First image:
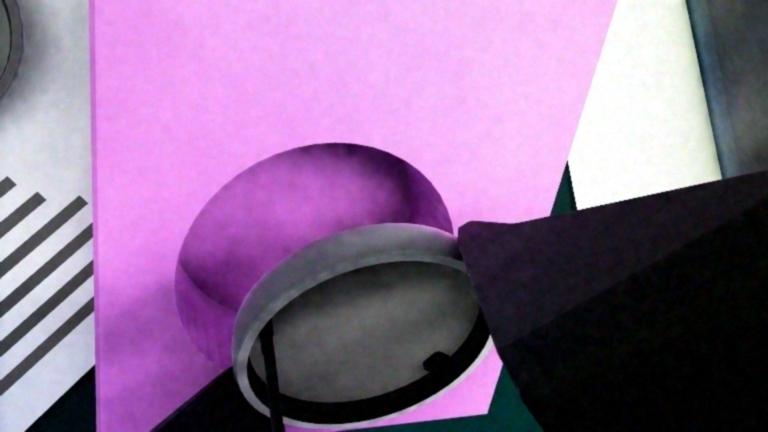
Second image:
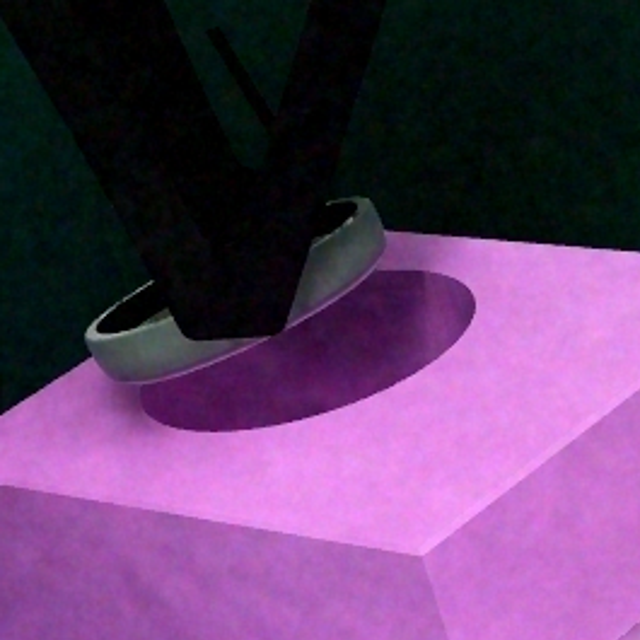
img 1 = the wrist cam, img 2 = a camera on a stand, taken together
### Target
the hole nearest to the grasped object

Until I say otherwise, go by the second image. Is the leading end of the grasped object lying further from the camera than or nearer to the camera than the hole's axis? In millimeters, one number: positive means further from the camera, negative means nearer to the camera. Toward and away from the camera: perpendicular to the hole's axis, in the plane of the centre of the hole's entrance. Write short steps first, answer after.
The second image: leading end at (253, 318), hole at (307, 347)
The first image: leading end at (362, 312), hole at (324, 277)
Let g be the gap along the axis, d the offset away from the second image's camera, and s the offset to the right in the second image
s ≈ -6.5 mm
In the second image it looks 6.7 mm out along the axis: 0.93 g + 0.37 d = 6.7
In the first image it looks 3.7 mm across the axis (right is positive): -0.92 d - 0.39 s = 3.7
Solving: g = 7.7 mm, d = -1.3 mm
So: -1.3

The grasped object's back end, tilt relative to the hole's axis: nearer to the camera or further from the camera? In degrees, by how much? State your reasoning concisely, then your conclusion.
If it were straight, the grasped object would be seen about 69° from end-on
It's seen about 80° from end-on
Its back end leans 80 - 69 = 11° further from the camera, so its leading end points nearer to the camera
So: further, 11°

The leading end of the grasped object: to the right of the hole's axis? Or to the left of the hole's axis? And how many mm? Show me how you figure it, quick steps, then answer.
Leading end at (253, 318), hole at (307, 347)
Gap along the axis ≈ 7.7 mm
Pushed straight in, it lands at (268, 363)
Its miss has a component of 42.6 px to the left
Scale that way ≈ 6.53 px/mm
Offset = 42.6 / 6.53 = 6.5 mm
So: left, 6.5 mm

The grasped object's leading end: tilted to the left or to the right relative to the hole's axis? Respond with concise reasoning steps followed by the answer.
Leading end at (253, 318)
30 mm back along its center line: (164, 142)
If it were straight, that would be at (193, 140)
The difference has a component of 29.0 px to the left
At about 6.74 px/mm, that's 29.0 / 6.74 = 4.3 mm
Its back end leans asin(4.3 / 30) = 8° that way, so its leading end points to the right
So: right
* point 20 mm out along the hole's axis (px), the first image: (353, 341)
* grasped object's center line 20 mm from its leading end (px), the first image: (392, 406)
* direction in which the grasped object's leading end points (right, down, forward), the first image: [-0.26, -0.64, 0.72]
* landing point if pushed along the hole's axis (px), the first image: (351, 290)
